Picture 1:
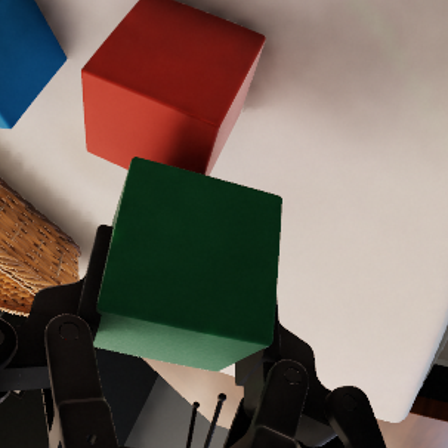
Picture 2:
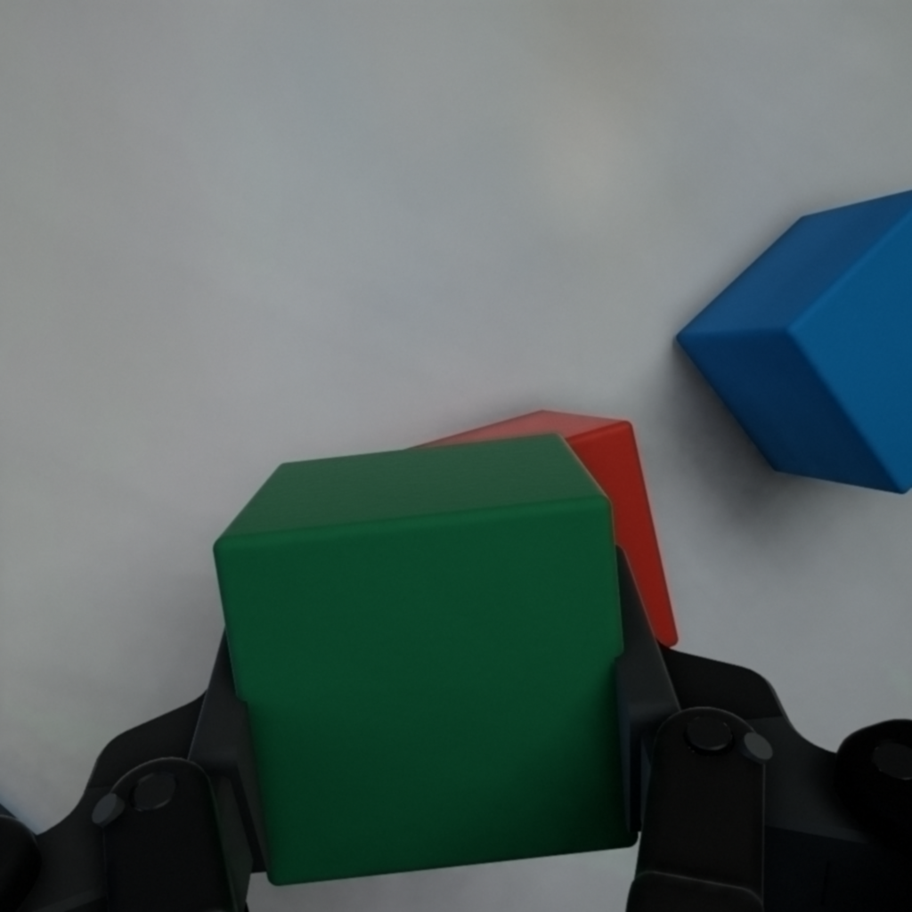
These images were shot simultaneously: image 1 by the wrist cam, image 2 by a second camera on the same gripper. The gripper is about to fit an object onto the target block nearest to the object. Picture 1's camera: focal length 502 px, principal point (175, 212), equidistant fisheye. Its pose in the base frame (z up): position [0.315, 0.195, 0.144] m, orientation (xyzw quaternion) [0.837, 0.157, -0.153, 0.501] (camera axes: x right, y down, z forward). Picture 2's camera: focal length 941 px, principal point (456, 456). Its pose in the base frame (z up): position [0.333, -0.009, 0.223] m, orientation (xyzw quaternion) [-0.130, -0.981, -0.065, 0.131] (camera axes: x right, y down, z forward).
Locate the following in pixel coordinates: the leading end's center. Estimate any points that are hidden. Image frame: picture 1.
(190, 209)
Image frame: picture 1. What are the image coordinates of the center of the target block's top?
(142, 141)
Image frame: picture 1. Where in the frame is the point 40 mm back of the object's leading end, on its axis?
(172, 317)
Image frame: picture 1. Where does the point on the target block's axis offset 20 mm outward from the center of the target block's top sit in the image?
(115, 184)
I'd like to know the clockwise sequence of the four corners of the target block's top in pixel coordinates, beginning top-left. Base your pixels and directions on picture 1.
(78, 69), (219, 127), (196, 203), (84, 152)
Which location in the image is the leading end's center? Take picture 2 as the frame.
(434, 578)
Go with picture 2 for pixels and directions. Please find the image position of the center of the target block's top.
(549, 570)
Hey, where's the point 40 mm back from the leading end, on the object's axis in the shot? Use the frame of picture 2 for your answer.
(433, 670)
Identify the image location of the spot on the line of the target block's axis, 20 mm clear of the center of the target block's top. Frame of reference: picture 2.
(591, 594)
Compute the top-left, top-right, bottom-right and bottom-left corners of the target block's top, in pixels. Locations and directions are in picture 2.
(401, 487), (634, 418), (683, 645), (463, 726)
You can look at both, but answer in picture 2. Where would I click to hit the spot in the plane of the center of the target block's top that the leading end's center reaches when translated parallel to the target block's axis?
(419, 564)
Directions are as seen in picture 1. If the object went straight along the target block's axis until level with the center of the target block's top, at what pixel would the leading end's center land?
(203, 183)
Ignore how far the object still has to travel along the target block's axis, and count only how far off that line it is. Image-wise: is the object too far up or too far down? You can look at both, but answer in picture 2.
Too far up
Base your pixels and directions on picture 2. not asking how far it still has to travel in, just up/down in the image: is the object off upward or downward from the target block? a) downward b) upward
b
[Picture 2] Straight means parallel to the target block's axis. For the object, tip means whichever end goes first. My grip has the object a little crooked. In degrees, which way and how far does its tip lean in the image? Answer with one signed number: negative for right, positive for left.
-15°
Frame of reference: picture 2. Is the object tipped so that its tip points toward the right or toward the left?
Its tip points toward the right.
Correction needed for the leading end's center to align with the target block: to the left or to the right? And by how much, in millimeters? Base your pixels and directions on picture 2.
Right, 27 mm
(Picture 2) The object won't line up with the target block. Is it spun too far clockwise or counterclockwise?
It's spun 7° too far clockwise.
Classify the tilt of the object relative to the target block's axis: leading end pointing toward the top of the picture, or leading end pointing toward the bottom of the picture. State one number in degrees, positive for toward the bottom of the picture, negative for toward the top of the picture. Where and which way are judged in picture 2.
-5
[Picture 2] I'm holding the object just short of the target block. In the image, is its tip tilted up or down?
Up
